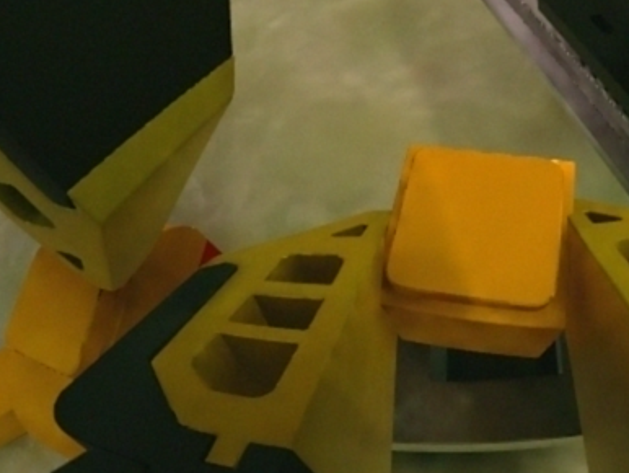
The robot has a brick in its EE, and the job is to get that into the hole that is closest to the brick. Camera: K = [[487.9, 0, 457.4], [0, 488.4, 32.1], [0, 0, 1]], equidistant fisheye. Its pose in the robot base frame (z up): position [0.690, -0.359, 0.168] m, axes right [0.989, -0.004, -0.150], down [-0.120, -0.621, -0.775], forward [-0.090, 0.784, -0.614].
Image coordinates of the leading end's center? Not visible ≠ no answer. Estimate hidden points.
(479, 288)
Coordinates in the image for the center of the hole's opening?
(493, 320)
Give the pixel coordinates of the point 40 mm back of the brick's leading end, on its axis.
(479, 227)
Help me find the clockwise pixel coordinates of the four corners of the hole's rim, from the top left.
(432, 269), (550, 259), (563, 373), (429, 382)
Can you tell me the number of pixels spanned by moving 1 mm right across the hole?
3.9
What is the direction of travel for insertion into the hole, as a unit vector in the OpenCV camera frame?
[0.15, 0.77, 0.61]
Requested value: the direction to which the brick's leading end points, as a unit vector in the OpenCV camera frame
[0.04, 0.71, 0.71]
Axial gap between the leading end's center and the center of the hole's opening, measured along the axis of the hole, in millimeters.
12.0 mm
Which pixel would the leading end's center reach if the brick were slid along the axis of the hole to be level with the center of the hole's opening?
(485, 303)
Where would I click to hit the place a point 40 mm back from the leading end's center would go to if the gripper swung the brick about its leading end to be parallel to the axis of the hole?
(453, 205)
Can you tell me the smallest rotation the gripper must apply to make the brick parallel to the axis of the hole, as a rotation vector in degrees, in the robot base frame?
[-7, -6, 0]
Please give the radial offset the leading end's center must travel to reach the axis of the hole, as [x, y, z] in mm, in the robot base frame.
[2.0, -4.9, 0.0]
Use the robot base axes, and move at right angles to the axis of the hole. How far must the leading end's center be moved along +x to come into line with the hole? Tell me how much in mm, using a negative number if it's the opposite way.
2.0
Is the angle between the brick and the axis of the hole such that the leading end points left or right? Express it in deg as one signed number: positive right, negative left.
-4
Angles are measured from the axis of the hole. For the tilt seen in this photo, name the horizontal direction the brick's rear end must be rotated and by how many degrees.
Left, 4°
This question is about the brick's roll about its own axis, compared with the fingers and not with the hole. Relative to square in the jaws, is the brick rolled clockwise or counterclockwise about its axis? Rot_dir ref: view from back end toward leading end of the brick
Clockwise
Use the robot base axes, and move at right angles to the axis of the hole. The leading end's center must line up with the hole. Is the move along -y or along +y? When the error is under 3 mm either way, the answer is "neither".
-y
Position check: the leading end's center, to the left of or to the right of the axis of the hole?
Left
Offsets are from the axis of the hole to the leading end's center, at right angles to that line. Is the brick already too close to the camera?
No
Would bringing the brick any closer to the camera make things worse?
No
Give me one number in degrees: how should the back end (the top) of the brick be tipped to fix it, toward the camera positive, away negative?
-8°
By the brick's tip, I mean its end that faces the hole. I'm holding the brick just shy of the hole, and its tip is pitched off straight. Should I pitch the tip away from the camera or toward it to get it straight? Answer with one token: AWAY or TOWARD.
TOWARD
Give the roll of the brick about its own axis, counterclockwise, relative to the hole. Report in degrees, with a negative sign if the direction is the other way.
-10
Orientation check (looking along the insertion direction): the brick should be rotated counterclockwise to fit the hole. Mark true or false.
True
